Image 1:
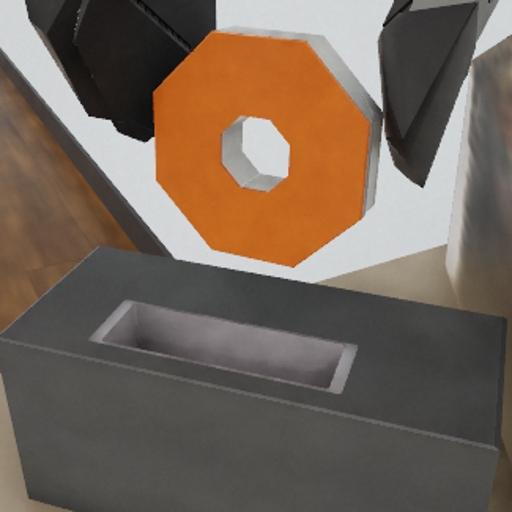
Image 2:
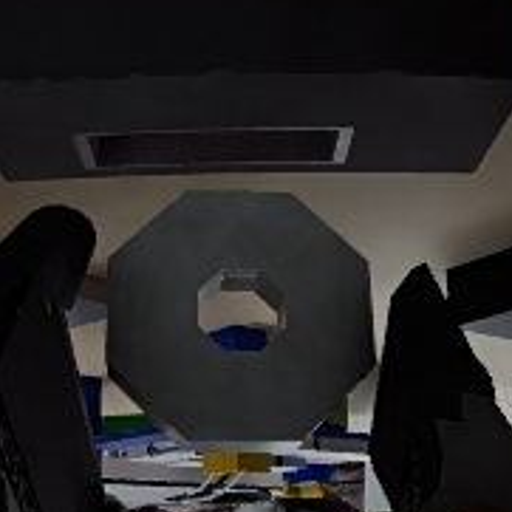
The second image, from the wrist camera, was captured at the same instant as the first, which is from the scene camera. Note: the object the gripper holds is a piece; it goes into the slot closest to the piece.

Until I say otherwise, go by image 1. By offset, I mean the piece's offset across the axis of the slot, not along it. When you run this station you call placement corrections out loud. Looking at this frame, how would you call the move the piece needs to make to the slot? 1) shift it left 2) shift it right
1
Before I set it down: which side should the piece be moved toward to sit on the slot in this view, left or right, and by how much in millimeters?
Left, 7.3 millimeters
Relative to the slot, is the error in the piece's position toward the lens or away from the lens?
Away from the lens
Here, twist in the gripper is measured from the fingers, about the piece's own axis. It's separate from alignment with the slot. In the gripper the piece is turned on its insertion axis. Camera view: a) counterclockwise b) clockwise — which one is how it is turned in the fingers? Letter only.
b
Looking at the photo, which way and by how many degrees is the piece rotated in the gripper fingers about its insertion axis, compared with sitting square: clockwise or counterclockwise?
clockwise, 6°
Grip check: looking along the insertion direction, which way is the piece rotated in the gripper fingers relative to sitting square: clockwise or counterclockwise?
Clockwise
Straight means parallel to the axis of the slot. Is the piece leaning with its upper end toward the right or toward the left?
Its upper end is leaning toward the right.
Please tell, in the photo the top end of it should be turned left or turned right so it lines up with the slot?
left
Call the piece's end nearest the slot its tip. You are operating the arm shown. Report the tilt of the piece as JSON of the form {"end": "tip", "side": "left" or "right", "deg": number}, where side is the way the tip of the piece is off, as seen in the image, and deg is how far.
{"end": "tip", "side": "left", "deg": 2}
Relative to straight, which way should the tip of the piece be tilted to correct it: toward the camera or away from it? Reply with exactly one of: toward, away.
away
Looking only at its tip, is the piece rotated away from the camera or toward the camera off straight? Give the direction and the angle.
Toward the camera, 5°
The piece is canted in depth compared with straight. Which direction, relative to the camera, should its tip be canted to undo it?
Away from the camera
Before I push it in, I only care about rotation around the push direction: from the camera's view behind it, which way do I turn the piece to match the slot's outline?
Counterclockwise
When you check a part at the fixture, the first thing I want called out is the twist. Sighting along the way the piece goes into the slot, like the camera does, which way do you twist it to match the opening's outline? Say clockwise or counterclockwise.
counterclockwise
